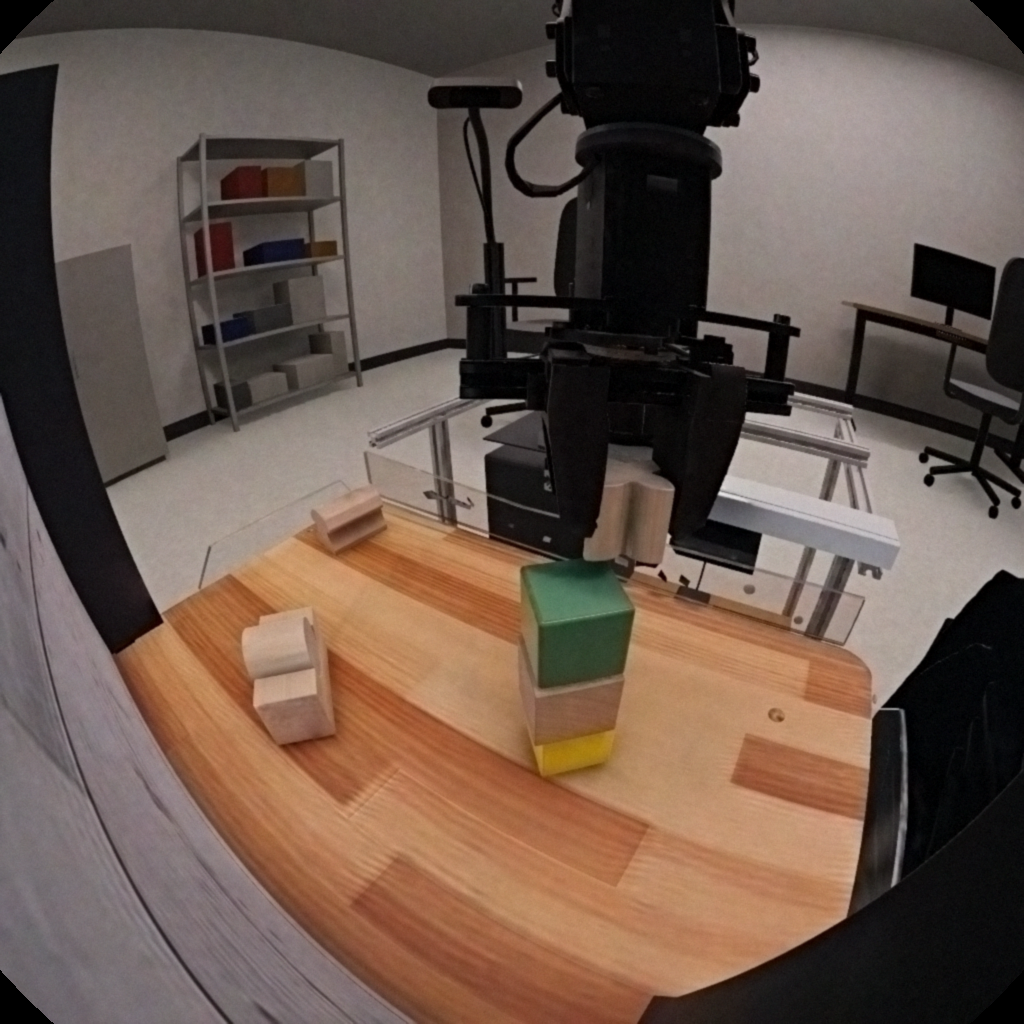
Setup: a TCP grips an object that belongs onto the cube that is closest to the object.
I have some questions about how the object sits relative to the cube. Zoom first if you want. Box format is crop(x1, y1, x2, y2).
crop(460, 390, 810, 740)
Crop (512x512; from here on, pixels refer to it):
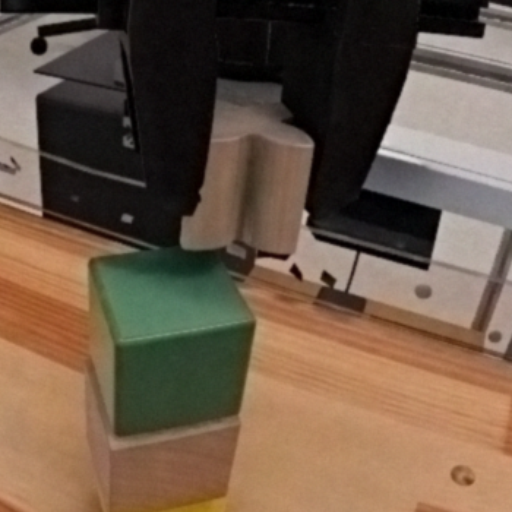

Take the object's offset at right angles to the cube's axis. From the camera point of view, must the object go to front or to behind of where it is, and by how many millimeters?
To front, 15.3 mm

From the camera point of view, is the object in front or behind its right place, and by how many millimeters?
Behind, 15.3 mm

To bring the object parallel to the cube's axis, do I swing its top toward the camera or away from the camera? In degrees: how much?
toward, 3.1°

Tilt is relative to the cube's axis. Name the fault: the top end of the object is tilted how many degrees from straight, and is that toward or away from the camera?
3.1 degrees away from the camera

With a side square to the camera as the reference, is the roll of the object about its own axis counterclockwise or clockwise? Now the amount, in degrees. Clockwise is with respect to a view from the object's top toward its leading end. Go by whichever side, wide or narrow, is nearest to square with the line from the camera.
counterclockwise, 9.2°

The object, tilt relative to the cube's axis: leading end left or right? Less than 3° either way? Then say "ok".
ok

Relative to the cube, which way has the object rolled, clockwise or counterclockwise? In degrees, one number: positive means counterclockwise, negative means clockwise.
-16.0
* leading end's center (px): [235, 224]
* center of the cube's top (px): [168, 286]
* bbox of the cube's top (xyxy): [86, 238, 260, 343]
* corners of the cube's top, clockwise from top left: [86, 255], [211, 238], [260, 319], [115, 343]
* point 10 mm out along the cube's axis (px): [171, 246]
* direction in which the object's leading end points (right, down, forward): [0.00, 0.90, 0.44]
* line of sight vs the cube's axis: 52.4°
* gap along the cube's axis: 6.6 mm
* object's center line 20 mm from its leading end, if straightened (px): [243, 141]
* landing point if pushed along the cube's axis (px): [232, 249]
